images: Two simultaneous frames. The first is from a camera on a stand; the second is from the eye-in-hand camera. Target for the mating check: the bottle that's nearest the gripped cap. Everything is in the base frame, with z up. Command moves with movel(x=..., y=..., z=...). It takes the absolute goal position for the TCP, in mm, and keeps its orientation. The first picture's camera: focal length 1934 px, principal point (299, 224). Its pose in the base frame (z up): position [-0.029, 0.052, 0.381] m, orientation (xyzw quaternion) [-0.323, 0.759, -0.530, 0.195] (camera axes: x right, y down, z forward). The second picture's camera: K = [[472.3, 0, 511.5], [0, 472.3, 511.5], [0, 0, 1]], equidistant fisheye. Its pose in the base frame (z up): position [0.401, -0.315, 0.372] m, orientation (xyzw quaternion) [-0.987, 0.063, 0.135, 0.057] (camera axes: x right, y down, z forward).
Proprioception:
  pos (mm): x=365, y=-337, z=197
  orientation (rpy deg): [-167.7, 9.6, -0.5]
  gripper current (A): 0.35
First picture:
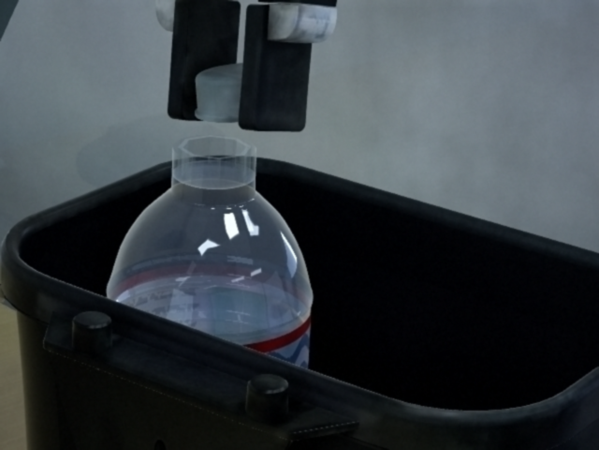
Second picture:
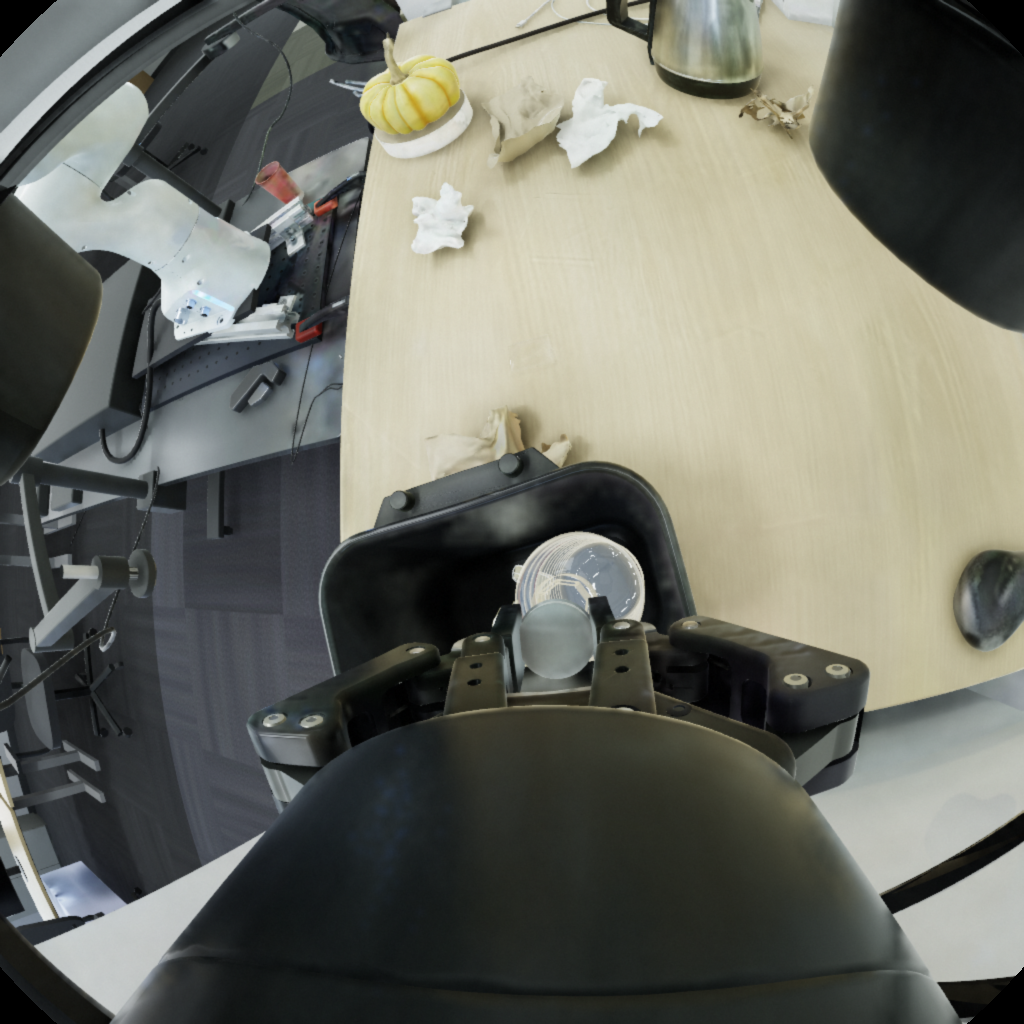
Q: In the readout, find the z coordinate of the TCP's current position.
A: 197 mm

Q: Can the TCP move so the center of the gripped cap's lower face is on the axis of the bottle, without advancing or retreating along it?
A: movel(x=366, y=-327, z=197)
